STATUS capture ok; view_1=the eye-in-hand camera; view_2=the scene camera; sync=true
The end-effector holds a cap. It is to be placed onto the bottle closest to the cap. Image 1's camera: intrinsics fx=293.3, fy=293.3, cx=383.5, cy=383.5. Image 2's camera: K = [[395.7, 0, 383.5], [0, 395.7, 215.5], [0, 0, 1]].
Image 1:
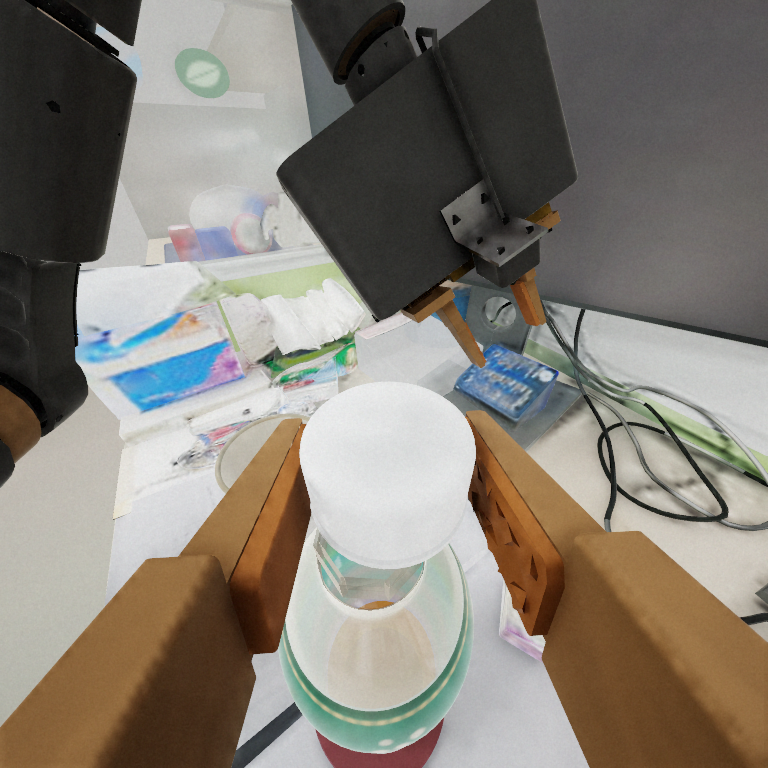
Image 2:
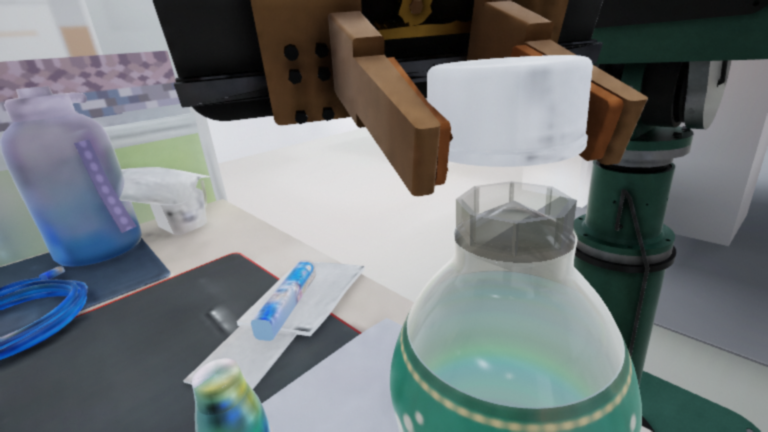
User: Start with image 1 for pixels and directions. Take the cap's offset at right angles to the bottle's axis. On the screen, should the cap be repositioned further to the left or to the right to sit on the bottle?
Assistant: It should be repositioned further to the left.
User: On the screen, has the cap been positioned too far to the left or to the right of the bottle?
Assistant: It has been positioned too far to the right.
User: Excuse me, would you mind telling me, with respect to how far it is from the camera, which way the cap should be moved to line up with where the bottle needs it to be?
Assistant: Nearer the camera
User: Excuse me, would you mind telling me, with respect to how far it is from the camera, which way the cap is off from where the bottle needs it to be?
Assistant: Too far from the camera
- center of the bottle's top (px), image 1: (369, 525)
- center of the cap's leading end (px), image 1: (388, 486)
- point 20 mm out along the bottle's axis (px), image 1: (365, 471)
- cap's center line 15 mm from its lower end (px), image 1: (387, 435)
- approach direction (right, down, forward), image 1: [0.01, 0.79, 0.62]
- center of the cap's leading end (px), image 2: (501, 146)
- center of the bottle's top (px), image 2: (514, 199)
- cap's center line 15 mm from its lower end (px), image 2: (505, 67)
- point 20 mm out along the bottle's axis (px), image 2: (518, 106)
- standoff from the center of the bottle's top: 12.8 mm
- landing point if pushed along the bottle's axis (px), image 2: (499, 205)
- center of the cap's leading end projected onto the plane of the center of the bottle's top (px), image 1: (388, 518)
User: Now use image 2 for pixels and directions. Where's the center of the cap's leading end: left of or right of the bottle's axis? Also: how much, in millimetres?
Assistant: left, 2.9 mm
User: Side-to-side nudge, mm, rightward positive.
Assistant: 2.9 mm
